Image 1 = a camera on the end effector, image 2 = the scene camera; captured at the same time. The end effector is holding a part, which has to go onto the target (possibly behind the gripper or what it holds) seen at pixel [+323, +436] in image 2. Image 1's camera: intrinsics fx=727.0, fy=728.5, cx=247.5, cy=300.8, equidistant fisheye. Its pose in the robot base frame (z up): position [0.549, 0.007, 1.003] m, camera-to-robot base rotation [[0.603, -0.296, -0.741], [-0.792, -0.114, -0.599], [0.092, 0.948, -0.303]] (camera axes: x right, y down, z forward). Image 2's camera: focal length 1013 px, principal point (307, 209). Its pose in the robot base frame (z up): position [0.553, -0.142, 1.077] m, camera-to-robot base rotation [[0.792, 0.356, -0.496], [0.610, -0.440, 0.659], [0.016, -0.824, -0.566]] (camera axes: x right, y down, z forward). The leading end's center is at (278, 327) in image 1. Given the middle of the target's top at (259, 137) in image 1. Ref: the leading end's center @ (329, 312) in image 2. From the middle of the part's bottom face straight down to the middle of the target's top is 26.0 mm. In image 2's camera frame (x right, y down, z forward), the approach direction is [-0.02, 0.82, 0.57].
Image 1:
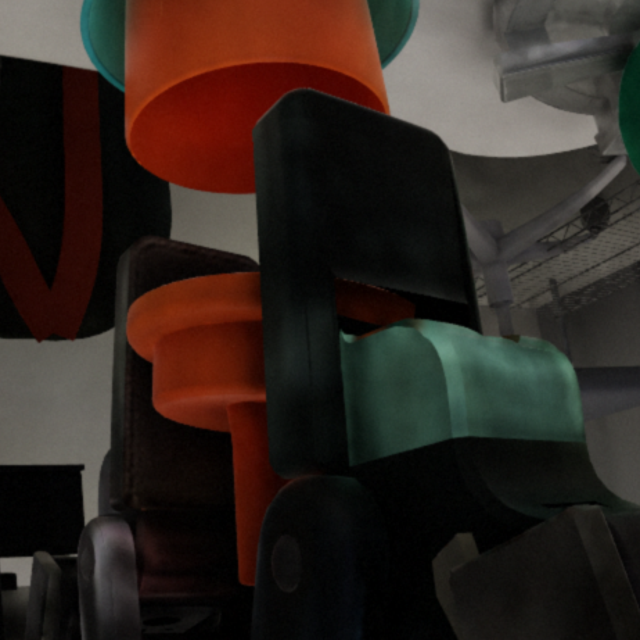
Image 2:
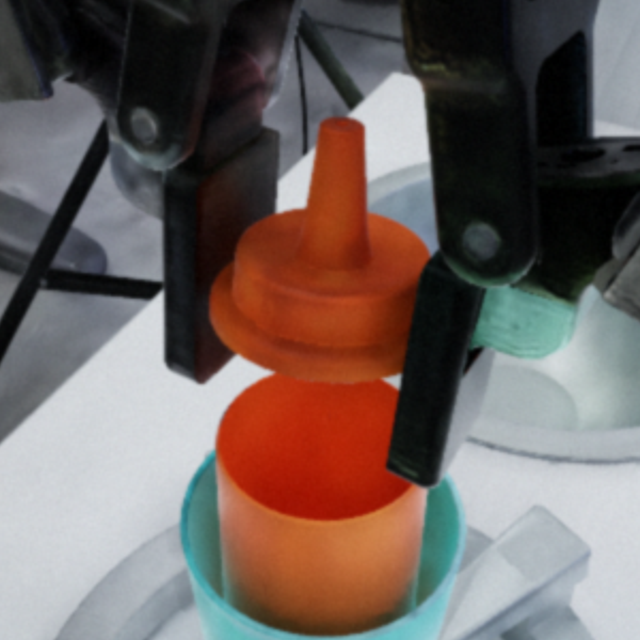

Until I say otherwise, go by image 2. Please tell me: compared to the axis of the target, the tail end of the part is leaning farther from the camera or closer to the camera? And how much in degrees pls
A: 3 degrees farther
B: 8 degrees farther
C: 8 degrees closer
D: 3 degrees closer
B
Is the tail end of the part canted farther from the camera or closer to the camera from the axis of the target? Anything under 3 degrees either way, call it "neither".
Farther
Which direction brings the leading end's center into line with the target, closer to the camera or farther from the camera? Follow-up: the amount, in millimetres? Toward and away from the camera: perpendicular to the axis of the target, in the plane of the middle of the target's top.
Closer, 0.3 mm
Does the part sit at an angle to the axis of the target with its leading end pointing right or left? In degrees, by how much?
Left, 1 degree
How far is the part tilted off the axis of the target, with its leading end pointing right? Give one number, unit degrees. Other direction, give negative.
-1
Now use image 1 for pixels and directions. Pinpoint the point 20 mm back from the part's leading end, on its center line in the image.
(270, 497)
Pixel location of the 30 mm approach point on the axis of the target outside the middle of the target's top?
(284, 360)
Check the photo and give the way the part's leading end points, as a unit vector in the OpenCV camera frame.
[0.05, -0.94, 0.33]
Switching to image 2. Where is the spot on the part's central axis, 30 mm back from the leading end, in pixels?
(342, 123)
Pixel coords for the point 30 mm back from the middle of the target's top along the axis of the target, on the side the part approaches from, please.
(328, 292)
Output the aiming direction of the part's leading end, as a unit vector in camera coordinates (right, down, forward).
[-0.05, 0.90, 0.44]
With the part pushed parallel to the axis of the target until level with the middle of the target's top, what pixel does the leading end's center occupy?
(325, 434)
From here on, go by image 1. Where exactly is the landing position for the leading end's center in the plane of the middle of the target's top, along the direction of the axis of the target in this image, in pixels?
(256, 136)
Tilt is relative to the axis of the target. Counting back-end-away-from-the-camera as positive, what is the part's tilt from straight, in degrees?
-2 degrees
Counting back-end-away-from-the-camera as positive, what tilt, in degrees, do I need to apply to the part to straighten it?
2 degrees
